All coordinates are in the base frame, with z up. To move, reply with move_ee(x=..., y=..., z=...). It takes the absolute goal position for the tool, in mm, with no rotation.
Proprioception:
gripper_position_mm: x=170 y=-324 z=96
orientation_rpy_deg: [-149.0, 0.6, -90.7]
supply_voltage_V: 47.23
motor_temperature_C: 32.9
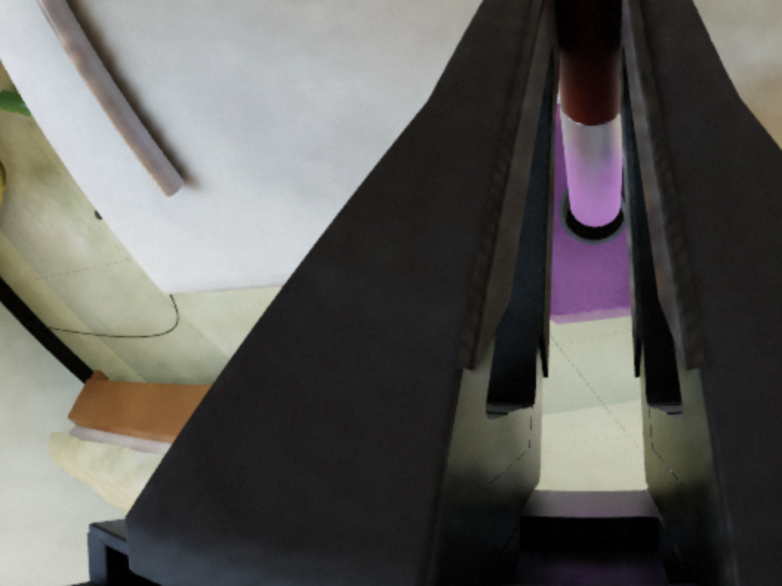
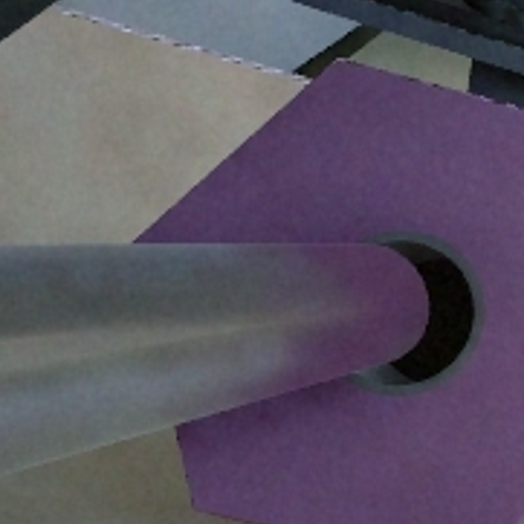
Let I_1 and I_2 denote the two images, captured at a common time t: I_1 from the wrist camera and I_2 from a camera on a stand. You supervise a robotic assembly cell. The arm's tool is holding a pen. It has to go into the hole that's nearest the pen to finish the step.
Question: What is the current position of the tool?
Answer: x=170 y=-324 z=96
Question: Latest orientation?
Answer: [-149.0, 0.6, -90.7]
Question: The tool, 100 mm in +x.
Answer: move_ee(x=270, y=-324, z=96)
